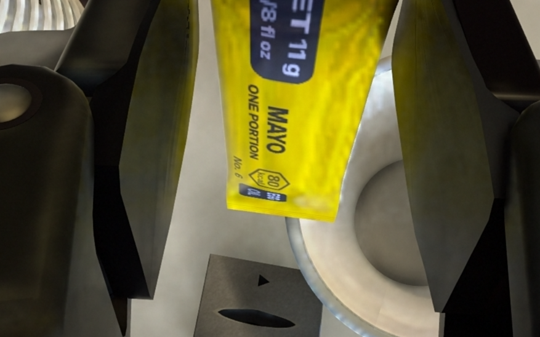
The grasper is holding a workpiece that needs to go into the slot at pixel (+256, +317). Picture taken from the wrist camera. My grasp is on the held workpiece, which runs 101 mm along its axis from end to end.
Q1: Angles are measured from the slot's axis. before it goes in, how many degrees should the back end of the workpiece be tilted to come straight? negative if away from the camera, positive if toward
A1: -6°
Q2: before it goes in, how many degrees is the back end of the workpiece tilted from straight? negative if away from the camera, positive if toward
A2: +6°
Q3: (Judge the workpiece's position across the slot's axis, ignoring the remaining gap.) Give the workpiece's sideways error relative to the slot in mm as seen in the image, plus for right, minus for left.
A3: -3.8 mm
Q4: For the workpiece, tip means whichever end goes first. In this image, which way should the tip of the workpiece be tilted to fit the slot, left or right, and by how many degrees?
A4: Left, 5 degrees
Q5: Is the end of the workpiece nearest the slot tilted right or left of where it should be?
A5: right
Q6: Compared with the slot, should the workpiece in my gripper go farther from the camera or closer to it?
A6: It should go closer to the camera.
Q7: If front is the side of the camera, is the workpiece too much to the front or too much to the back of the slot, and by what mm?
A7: Too much to the back, 4.0 mm.
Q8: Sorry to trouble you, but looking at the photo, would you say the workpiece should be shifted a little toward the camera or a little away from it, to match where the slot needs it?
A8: toward
